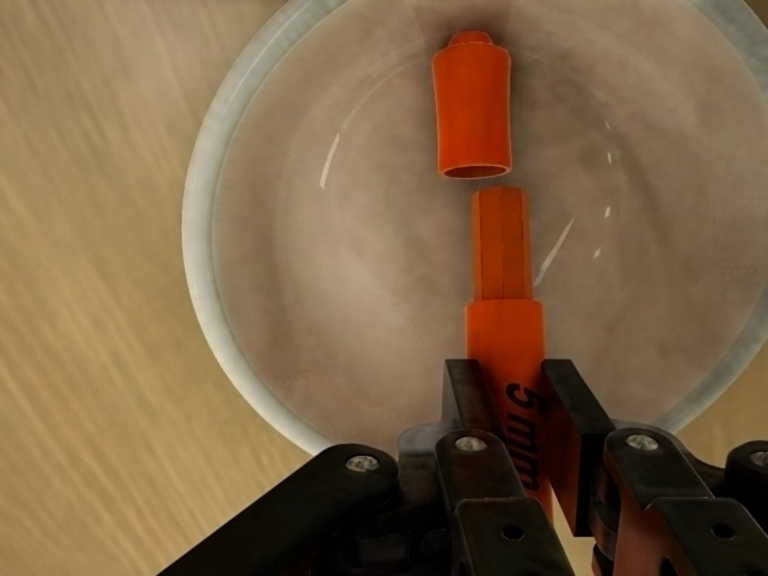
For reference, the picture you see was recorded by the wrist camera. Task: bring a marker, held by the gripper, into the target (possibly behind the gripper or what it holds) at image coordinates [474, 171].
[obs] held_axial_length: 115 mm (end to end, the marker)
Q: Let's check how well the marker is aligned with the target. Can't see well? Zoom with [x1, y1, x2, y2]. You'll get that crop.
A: [360, 140, 600, 380]
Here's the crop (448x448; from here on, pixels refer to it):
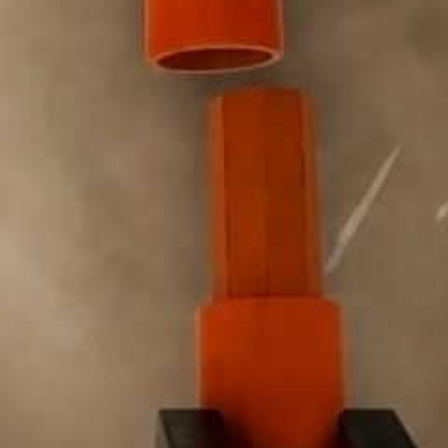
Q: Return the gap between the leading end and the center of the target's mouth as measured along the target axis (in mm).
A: 5.7 mm
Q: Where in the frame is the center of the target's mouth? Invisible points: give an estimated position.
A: [214, 59]
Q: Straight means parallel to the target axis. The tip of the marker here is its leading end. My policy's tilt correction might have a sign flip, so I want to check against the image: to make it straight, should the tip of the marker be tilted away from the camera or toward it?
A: The tip should be tilted toward the camera.
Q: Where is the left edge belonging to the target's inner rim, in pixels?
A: [155, 63]
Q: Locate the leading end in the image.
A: [260, 103]
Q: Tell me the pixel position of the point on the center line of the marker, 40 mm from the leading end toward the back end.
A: [271, 414]
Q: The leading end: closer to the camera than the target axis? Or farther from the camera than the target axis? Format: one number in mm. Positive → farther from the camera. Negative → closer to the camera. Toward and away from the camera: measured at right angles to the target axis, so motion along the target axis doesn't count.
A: 1.4
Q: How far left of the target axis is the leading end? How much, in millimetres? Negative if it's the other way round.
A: -5.7
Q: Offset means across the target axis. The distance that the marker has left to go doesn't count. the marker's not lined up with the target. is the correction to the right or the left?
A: to the left
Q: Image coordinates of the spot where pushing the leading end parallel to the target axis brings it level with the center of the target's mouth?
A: [259, 59]
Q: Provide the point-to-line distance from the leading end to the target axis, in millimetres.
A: 5.8 mm
